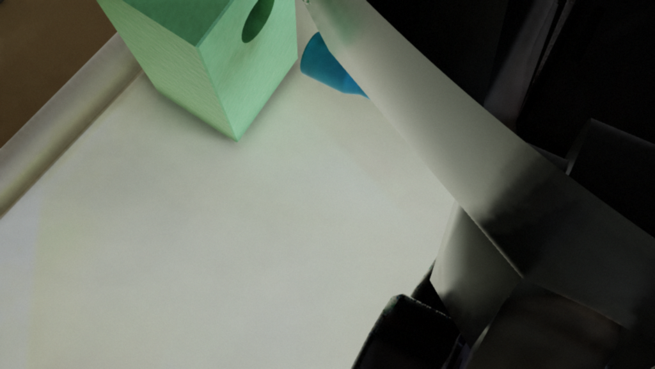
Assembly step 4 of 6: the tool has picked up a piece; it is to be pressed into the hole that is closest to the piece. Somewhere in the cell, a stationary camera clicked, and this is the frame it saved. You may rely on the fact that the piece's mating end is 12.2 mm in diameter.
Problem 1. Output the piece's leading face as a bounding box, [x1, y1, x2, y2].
[299, 30, 322, 73]

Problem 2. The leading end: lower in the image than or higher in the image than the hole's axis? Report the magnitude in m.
0.000 m

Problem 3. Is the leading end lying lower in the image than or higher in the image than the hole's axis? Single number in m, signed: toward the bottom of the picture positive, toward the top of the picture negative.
0.000

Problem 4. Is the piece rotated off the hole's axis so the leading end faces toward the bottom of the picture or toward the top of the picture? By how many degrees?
6° down

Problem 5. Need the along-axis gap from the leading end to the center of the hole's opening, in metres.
0.016

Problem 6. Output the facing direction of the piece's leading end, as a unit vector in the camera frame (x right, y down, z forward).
[-0.86, -0.46, 0.21]

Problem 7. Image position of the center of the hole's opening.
x=258, y=17

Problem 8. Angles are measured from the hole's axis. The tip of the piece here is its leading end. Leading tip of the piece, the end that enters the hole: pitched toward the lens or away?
Away

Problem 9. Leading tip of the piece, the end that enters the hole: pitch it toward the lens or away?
Toward the lens

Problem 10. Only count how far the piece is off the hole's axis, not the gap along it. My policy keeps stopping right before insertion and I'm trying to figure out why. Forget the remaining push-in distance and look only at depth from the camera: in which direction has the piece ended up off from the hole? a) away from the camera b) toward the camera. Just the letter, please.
a

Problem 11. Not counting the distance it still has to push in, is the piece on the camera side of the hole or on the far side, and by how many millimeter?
On the far side, 2 mm.

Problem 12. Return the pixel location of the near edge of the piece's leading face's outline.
x=304, y=48
